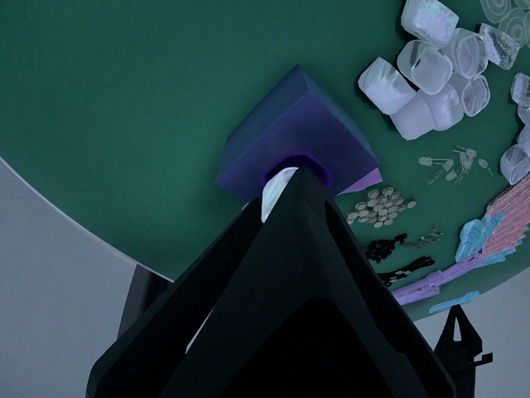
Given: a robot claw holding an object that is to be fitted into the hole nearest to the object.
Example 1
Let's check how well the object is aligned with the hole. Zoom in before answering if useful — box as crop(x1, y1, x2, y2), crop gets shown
crop(190, 100, 350, 260)
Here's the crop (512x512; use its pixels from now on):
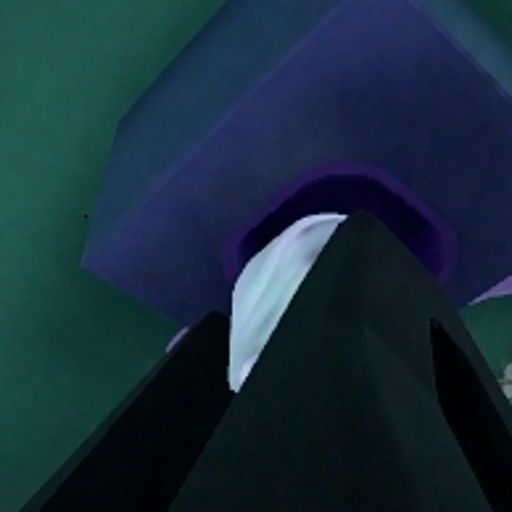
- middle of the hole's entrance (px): (341, 260)
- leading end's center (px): (324, 270)
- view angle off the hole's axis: 43°
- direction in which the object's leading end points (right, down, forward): [0.01, -0.73, 0.68]
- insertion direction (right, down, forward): [0.02, -0.73, 0.68]
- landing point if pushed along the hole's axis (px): (323, 263)
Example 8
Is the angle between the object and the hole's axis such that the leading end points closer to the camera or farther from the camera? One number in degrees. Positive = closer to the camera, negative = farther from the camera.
0
